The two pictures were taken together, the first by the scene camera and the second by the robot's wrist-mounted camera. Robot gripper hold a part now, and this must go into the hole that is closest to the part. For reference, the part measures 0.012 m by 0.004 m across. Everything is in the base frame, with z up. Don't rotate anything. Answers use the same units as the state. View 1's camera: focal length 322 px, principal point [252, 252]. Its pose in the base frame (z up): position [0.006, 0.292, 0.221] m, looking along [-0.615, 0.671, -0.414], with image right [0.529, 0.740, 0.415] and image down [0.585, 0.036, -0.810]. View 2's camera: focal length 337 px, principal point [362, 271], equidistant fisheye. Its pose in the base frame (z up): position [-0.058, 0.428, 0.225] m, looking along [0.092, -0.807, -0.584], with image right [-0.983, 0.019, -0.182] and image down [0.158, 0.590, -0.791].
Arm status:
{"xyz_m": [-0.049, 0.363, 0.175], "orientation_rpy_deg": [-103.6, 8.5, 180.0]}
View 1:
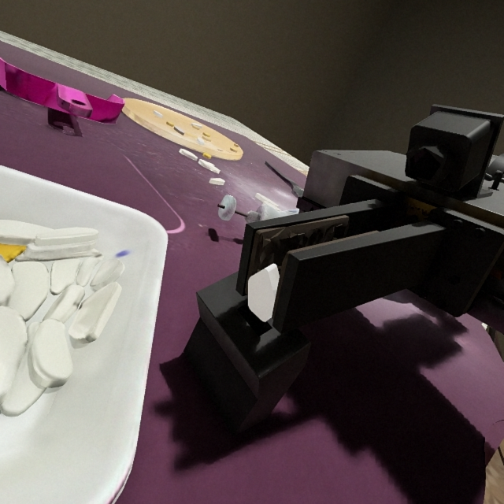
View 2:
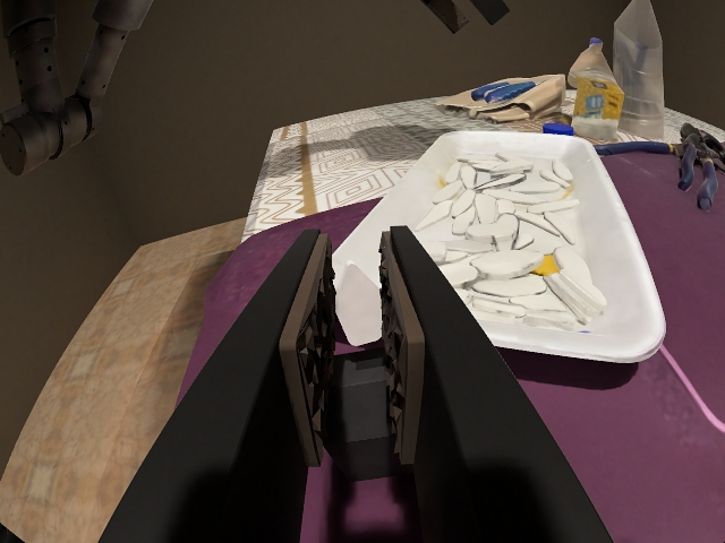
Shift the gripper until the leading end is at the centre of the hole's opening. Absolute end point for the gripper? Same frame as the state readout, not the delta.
[-0.052, 0.366, 0.169]
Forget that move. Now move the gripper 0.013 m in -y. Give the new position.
[-0.049, 0.350, 0.175]
